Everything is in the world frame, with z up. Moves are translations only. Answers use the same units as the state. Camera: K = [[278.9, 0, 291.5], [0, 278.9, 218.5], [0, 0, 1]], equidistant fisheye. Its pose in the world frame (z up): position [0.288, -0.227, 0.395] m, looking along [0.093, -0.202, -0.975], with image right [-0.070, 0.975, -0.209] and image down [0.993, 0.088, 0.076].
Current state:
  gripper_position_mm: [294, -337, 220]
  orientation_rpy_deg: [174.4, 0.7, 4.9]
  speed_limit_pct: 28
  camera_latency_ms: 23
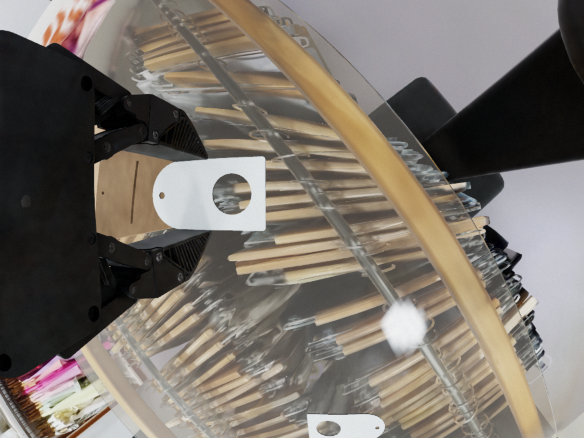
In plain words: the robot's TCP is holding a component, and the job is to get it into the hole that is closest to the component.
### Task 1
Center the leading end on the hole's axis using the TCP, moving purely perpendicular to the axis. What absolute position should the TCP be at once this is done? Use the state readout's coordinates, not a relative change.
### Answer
[294, -337, 220]
